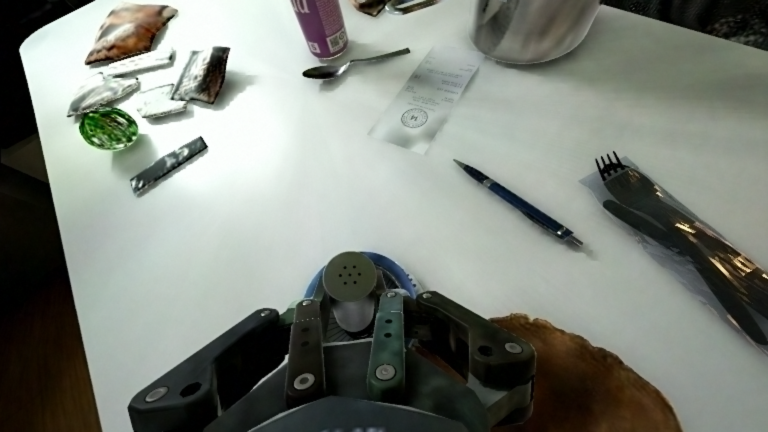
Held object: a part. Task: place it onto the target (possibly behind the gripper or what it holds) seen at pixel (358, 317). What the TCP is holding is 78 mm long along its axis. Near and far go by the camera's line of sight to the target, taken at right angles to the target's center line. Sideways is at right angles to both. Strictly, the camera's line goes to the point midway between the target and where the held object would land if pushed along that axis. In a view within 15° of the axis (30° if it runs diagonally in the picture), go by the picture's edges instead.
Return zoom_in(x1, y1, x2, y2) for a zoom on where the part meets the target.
zoom_in(270, 270, 420, 420)
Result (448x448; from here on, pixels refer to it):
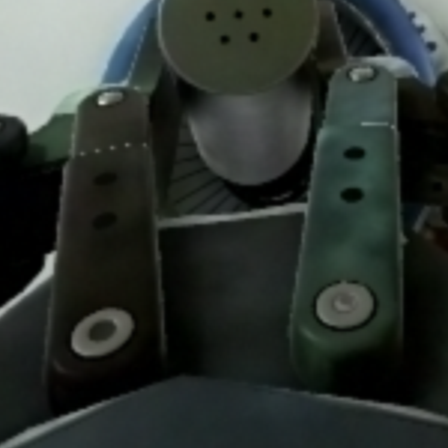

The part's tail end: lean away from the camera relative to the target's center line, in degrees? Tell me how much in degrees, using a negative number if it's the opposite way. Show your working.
Leading end at (252,123)
50 mm back along its center line: (244,63)
If it were straight, that would be at (195,94)
The difference has a component of 27.9 px toward the camera
At about 4.25 px/mm, that's 27.9 / 4.25 = 6.6 mm
Its tail end leans asin(6.6 / 50) = 8° that way, so its leading end points away from the camera
Final answer: -8

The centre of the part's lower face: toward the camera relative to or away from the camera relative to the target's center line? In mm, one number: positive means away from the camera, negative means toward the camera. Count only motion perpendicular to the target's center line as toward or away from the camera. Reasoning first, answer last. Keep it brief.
Leading end at (252,123), target at (265,141)
Gap along the axis ≈ 5.0 mm
Pushed straight on, it lands at (256,125)
Its miss has a component of 14.0 px away from the camera
Scale that way ≈ 3.45 px/mm
Offset = 14.0 / 3.45 = 4.1 mm
Final answer: 4.1

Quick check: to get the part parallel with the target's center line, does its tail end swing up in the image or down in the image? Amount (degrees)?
Down, 12°
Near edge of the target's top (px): (312,164)
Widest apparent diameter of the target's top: 114 px
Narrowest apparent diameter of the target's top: 102 px
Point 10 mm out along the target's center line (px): (256,137)
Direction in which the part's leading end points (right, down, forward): [-0.06, 0.57, 0.82]
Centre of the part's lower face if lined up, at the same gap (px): (260,139)
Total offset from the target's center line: 4.8 mm
